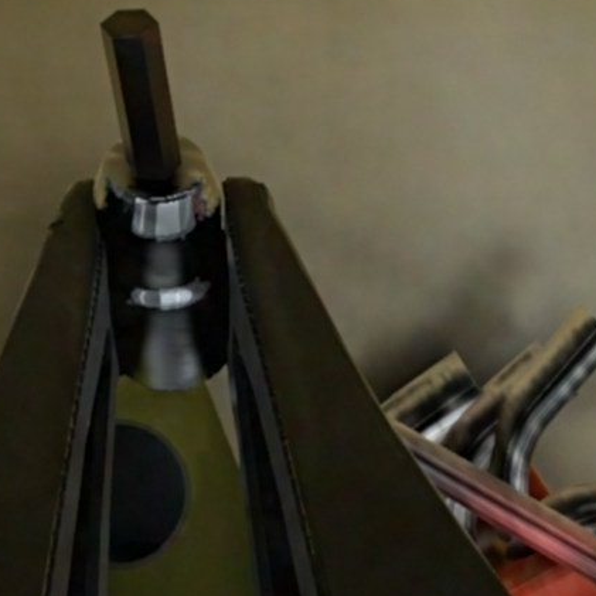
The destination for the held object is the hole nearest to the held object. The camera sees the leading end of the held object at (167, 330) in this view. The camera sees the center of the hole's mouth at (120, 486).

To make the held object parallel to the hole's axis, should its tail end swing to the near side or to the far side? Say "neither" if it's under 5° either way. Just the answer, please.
neither
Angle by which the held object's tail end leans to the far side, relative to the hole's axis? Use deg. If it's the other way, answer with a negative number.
+1
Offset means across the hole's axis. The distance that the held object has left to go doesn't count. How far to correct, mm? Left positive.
9.0 mm
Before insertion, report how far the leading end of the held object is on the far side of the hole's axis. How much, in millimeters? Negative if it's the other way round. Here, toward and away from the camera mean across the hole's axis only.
-2.1
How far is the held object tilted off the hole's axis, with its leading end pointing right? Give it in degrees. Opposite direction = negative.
-1
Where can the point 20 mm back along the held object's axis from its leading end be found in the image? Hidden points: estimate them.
(153, 201)
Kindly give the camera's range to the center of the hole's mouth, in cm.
13.7 cm
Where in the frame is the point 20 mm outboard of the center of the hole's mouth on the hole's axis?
(101, 382)
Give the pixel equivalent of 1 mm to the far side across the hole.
9.0
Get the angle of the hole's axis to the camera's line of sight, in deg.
29
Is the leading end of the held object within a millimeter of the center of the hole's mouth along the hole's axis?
No
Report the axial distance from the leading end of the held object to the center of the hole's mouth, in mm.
29.0
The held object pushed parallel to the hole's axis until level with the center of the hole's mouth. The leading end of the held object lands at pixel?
(189, 487)
